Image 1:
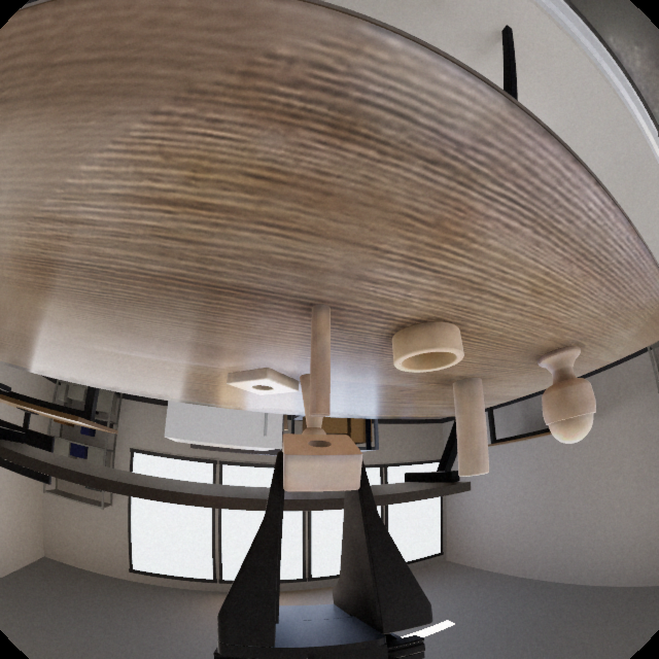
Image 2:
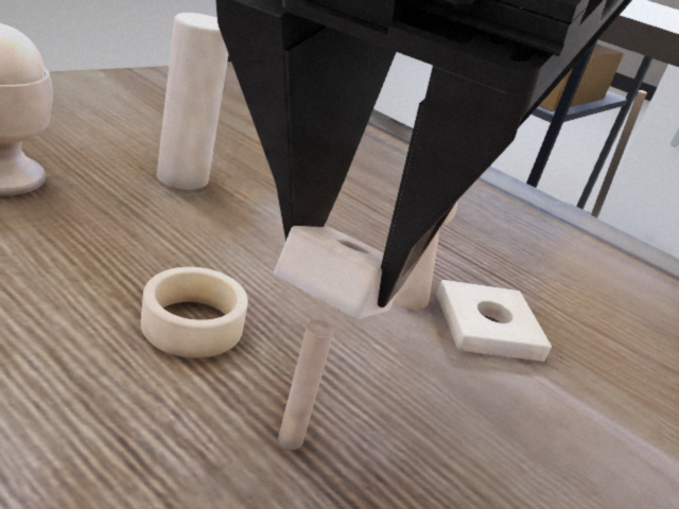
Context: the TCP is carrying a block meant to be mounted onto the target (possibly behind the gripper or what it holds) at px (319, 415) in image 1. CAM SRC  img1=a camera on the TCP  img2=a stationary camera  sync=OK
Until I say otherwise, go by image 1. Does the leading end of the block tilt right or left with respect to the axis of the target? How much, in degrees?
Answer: Right, 2.5 deg

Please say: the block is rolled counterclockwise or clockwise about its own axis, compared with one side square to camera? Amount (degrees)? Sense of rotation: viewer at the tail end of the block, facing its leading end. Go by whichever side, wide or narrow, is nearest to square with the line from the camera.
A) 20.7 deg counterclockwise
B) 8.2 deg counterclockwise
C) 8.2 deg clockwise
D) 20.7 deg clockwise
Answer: C

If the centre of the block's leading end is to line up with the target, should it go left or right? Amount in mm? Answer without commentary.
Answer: 0 mm

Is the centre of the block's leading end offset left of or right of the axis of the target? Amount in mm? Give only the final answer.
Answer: 0 mm

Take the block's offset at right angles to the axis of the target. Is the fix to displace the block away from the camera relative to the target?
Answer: No

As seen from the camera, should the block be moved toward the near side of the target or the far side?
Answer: near

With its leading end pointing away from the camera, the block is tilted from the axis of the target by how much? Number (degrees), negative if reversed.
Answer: -20.8

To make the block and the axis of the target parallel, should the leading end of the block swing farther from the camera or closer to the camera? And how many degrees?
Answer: Farther, 20.8 deg

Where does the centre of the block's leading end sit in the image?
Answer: (319, 443)

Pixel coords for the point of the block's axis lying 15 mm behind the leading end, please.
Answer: (318, 476)

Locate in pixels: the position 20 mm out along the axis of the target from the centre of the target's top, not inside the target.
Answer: (319, 464)

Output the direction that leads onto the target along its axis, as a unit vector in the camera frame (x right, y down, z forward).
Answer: [0.00, -0.91, 0.42]

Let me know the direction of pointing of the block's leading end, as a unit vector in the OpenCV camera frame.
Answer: [0.05, -1.00, 0.07]

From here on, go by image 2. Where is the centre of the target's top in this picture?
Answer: (320, 327)

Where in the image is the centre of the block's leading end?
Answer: (332, 292)

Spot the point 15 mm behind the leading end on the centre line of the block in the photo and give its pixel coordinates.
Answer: (351, 247)

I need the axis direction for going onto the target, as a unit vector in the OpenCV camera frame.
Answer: [-0.22, 0.84, 0.50]

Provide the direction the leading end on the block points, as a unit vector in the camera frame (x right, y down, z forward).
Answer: [-0.38, 0.91, 0.18]

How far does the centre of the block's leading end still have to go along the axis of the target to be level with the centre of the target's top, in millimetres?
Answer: 11 mm

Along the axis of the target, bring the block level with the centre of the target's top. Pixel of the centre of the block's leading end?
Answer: (324, 322)

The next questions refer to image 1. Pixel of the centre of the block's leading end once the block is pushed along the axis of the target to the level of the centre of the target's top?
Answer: (320, 416)
